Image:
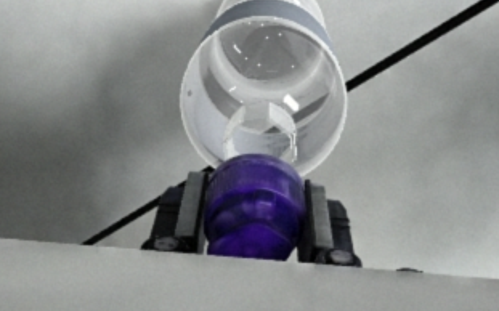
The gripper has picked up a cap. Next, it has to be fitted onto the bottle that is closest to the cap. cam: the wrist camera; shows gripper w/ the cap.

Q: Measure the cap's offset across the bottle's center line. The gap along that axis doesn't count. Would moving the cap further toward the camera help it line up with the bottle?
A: Yes
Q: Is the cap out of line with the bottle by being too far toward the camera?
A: No
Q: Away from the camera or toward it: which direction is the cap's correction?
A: Toward the camera.
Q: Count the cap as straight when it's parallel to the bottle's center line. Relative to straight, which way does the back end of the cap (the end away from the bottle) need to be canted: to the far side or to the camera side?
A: Camera side
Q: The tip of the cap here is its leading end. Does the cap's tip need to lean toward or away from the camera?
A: It needs to lean away from the camera.
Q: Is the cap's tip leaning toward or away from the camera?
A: It's leaning toward the camera.
